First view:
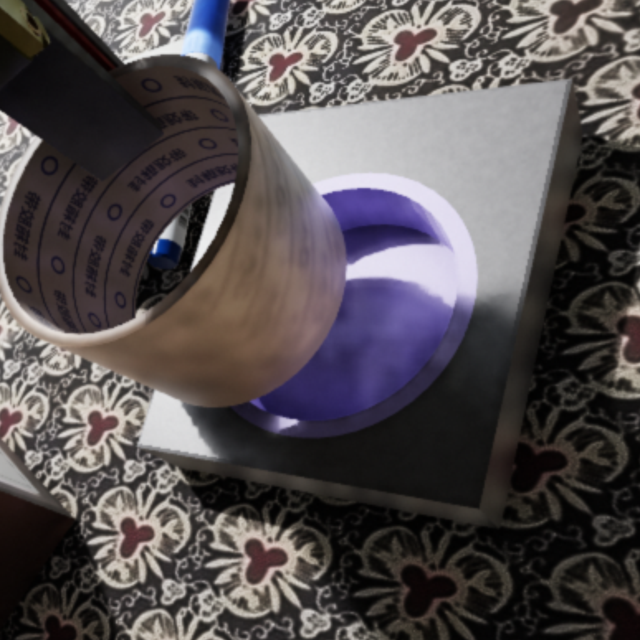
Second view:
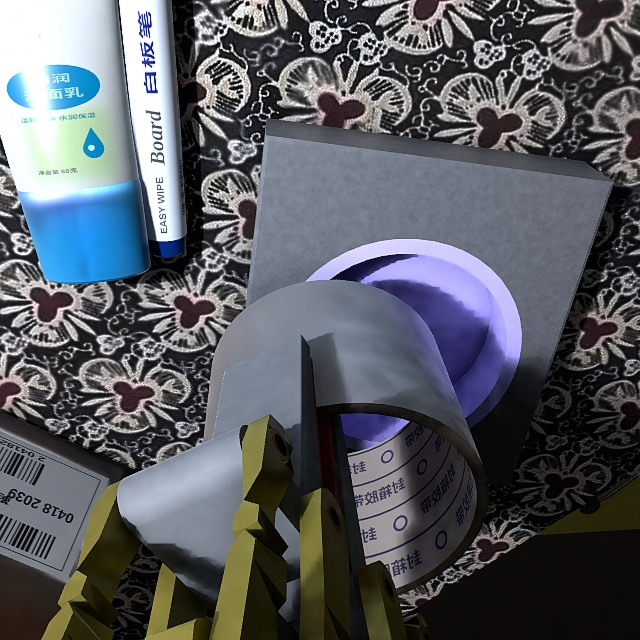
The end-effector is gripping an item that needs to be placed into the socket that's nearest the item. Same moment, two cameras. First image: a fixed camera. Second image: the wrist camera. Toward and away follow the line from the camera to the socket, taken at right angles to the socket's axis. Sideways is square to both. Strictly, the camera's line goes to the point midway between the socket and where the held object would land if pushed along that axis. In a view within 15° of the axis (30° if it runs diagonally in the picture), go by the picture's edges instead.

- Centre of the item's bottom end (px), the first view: [229, 287]
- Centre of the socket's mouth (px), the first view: [327, 301]
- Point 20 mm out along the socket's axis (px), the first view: [301, 271]
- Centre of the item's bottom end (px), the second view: [327, 378]
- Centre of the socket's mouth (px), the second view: [398, 355]
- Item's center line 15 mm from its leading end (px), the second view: [330, 406]
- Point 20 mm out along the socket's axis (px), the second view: [407, 385]
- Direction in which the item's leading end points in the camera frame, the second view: [-0.06, -0.54, 0.84]
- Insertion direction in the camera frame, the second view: [-0.05, -0.46, 0.89]
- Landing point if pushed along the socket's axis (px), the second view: [324, 356]
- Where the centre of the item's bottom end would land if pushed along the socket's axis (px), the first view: [251, 307]
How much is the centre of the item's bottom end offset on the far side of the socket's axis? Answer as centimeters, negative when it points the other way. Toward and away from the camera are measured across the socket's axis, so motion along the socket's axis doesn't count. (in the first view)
2.0
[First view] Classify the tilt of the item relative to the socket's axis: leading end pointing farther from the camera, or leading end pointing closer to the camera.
Farther
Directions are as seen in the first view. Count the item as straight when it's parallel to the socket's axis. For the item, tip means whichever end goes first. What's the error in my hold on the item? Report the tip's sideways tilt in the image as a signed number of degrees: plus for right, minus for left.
3°
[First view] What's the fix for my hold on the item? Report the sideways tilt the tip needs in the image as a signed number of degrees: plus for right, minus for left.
-3°
